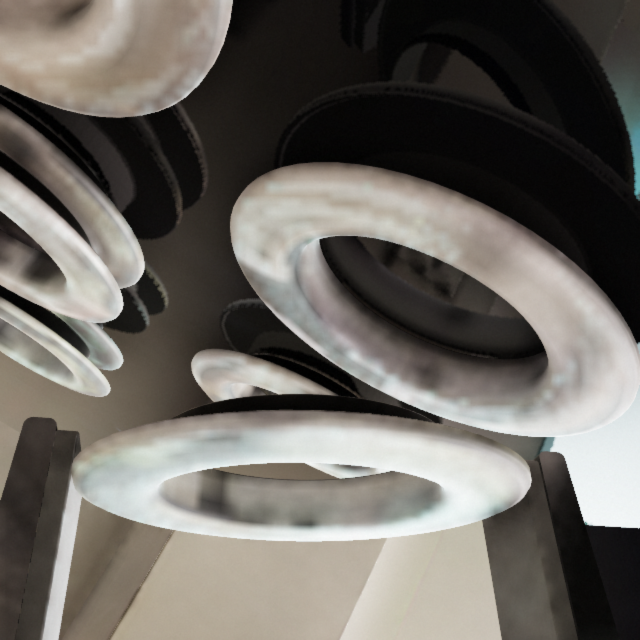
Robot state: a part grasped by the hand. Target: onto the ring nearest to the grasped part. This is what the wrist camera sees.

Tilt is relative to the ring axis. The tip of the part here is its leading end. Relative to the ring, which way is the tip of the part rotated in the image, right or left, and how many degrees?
Left, 26.4 degrees

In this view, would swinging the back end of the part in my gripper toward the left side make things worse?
No

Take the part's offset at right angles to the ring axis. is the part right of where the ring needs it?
no

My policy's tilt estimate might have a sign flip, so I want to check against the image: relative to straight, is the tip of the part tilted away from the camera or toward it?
The tip is tilted away from the camera.

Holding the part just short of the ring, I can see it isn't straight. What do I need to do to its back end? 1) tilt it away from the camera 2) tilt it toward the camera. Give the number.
1

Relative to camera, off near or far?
Far

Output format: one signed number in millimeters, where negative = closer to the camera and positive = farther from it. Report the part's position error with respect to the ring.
7.7

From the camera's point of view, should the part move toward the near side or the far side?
Toward the near side.
